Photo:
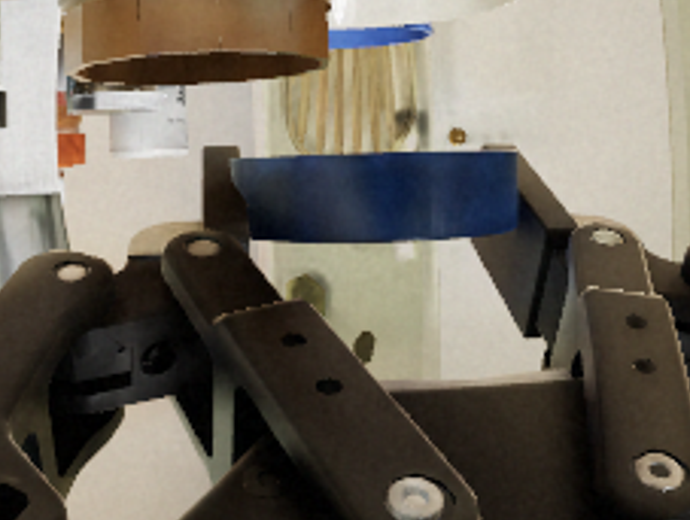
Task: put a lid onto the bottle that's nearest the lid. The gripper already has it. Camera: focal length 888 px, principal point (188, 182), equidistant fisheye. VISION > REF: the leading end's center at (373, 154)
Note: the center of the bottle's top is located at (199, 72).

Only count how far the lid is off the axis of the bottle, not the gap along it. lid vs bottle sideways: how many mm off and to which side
29 mm, right
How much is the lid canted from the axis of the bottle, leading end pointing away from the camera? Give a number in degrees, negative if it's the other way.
0
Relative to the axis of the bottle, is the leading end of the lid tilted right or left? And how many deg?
0°
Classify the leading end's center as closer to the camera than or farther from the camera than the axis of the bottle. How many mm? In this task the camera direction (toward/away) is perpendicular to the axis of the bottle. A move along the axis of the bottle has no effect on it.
Unclear from this view: probably between 2 mm farther and 17 mm farther. I'd look again from closer, or from another side.
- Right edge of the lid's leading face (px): (513, 150)
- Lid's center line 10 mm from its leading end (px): (375, 211)
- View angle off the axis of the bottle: 84°
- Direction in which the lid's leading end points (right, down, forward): [-0.03, -1.00, -0.01]
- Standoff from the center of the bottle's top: 15 mm
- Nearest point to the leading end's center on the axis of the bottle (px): (202, 161)
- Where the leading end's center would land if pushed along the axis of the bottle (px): (369, 70)
